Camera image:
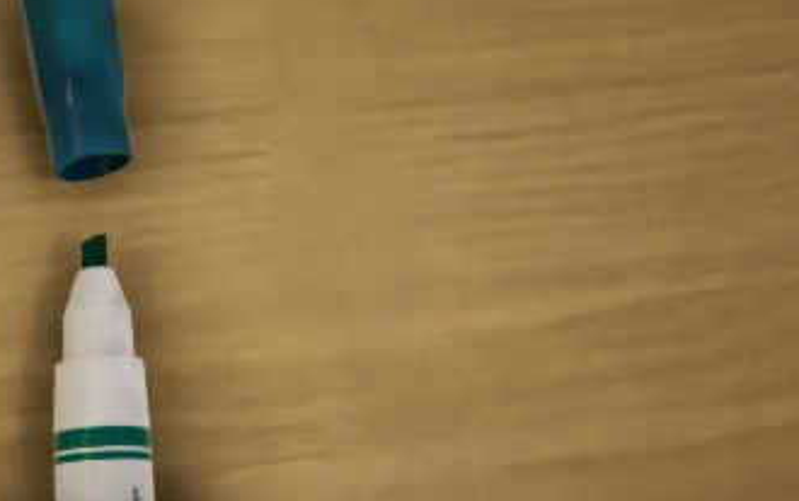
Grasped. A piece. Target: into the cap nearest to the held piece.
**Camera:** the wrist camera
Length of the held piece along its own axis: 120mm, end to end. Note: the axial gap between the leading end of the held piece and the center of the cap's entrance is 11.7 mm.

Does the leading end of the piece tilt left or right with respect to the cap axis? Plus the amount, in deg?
7° right
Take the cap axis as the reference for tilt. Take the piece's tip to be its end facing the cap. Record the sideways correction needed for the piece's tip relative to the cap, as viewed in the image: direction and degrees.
Left, 7°
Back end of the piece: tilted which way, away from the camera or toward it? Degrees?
Toward the camera, 5°
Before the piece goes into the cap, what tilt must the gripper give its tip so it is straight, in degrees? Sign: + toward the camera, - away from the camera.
+5°
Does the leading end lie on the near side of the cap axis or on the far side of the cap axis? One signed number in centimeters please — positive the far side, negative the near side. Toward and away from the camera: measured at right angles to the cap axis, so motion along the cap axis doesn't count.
0.0
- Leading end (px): (95, 232)
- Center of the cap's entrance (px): (93, 167)
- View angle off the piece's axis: 71°
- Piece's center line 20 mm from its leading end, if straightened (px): (114, 340)
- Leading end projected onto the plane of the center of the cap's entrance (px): (84, 169)
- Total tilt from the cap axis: 9°
